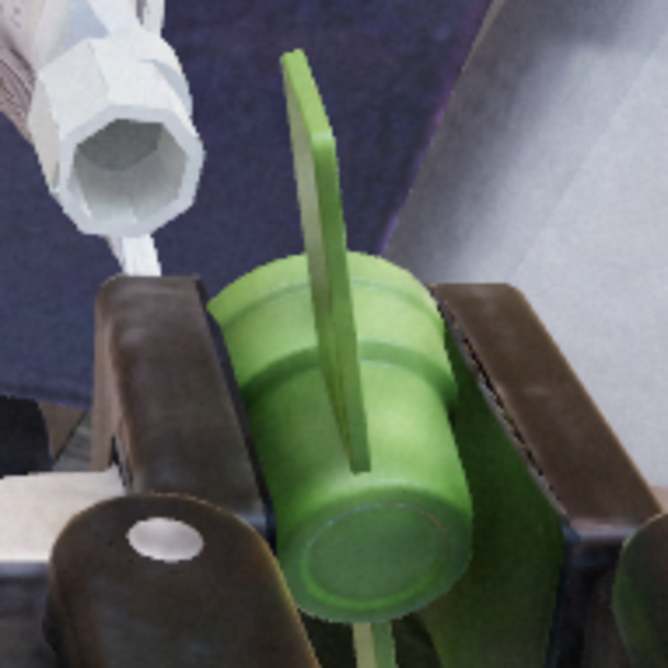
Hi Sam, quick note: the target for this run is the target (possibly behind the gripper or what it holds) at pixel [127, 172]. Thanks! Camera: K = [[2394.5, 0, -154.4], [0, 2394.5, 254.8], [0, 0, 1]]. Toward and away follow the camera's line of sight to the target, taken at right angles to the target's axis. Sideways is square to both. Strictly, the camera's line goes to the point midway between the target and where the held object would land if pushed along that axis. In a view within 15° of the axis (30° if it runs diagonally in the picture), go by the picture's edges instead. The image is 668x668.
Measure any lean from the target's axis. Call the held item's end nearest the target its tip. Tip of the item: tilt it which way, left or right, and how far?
4.0° to the left
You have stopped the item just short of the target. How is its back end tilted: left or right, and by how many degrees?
Left, 4.0°
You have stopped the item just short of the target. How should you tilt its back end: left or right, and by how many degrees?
Right, 4.0°
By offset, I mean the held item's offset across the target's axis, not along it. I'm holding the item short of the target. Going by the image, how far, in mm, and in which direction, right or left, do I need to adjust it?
7 mm, left
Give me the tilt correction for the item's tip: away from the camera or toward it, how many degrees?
Away from the camera, 8.4°
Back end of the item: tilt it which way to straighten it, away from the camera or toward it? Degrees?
Toward the camera, 8.4°
